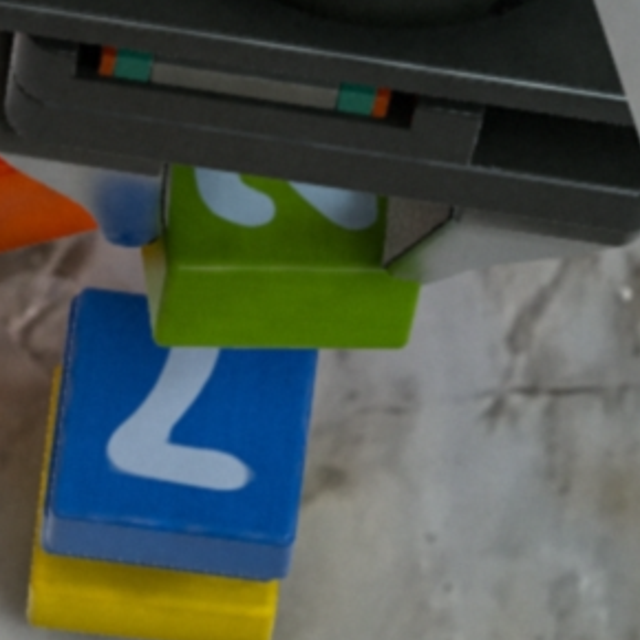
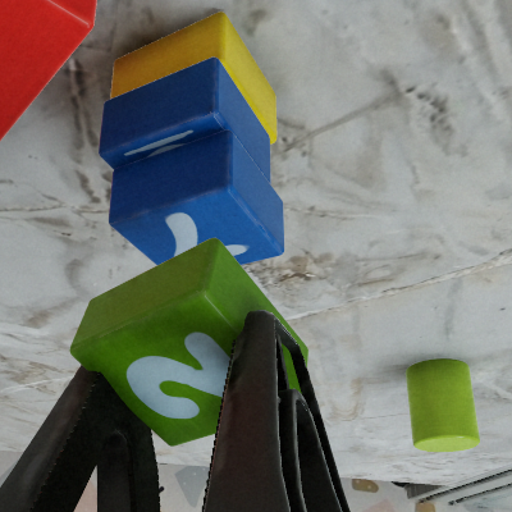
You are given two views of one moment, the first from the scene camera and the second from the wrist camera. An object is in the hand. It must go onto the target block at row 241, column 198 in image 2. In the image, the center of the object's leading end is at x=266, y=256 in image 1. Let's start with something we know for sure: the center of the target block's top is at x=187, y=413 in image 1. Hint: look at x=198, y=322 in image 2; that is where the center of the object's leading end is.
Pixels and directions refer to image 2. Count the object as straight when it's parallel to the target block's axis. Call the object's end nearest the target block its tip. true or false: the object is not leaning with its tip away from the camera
false
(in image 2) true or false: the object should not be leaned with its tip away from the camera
true
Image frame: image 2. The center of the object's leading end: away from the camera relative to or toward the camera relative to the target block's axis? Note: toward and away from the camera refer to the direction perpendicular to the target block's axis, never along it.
Toward
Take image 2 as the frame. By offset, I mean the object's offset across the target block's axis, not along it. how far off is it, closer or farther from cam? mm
closer, 12.7 mm
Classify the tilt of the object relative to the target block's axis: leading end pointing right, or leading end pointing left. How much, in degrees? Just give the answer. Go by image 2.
Right, 9°
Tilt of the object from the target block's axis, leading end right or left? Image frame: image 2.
Right
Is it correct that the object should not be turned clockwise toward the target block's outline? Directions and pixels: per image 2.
No
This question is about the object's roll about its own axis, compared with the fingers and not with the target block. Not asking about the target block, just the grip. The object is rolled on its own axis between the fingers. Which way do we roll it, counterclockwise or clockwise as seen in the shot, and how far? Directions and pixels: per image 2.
Clockwise, 11°
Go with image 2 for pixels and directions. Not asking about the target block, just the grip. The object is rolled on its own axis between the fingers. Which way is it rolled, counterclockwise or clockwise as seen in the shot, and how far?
Counterclockwise, 11°
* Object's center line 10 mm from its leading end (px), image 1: x=279, y=196
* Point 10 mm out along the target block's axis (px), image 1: x=191, y=384
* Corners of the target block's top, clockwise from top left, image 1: x=77, y=283, x=322, y=311, x=298, y=544, x=51, y=515
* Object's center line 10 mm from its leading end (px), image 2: x=188, y=363
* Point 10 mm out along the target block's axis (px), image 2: x=197, y=283
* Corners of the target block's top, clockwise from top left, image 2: x=105, y=225, x=229, y=187, x=287, y=256, x=175, y=283
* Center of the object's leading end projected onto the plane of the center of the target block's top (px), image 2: x=201, y=206
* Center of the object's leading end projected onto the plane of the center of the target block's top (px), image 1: x=255, y=330
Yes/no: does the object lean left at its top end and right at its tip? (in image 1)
no
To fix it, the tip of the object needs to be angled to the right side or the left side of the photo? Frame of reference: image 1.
It needs to be angled to the right side.
